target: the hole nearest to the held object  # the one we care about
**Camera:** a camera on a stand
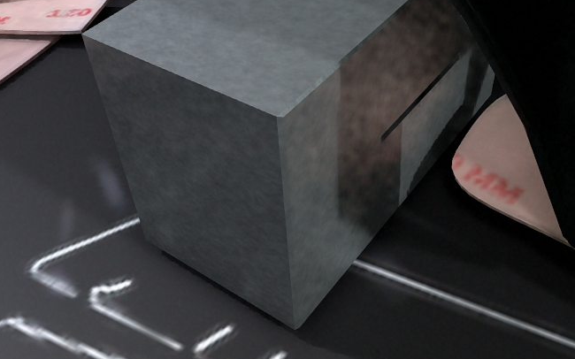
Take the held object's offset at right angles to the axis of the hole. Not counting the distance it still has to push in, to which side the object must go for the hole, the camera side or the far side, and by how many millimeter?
To the camera side, 22.6 mm.
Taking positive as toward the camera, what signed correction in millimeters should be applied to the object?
+22.6 mm
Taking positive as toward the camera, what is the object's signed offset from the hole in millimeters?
-22.6 mm
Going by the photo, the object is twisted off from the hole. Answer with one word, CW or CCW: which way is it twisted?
CCW
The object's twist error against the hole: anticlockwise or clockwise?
The twist error is anticlockwise.
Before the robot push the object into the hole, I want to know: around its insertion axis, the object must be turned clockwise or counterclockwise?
Clockwise
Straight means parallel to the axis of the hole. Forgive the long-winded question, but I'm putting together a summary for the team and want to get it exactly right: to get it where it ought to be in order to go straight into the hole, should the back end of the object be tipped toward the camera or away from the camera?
Away
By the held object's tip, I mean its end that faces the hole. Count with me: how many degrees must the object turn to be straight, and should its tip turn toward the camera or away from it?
4 degrees, toward the camera.
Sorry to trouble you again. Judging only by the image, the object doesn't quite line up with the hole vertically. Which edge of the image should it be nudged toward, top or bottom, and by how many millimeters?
Top, 4.8 mm
